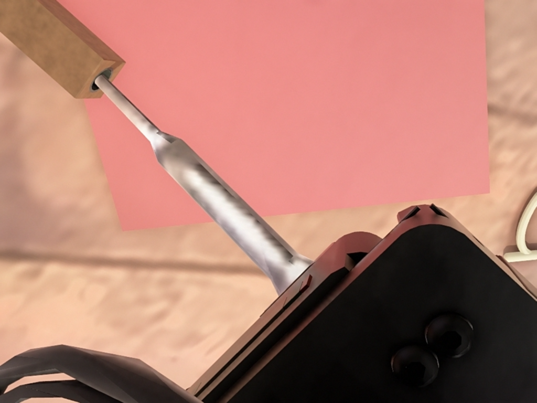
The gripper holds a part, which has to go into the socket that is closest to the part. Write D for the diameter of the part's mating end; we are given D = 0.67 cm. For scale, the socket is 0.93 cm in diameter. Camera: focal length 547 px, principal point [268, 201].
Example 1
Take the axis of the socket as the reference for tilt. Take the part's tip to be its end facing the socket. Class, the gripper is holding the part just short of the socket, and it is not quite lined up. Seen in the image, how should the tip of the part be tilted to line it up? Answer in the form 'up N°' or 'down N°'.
down 4°

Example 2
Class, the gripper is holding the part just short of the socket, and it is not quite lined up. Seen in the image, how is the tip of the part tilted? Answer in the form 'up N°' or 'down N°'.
up 4°

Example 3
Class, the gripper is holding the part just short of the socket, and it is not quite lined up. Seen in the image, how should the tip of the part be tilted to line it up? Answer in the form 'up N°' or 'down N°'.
down 4°

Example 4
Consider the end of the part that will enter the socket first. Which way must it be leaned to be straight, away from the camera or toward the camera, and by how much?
Toward the camera, 7°

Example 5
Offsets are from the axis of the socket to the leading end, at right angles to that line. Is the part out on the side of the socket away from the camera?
No
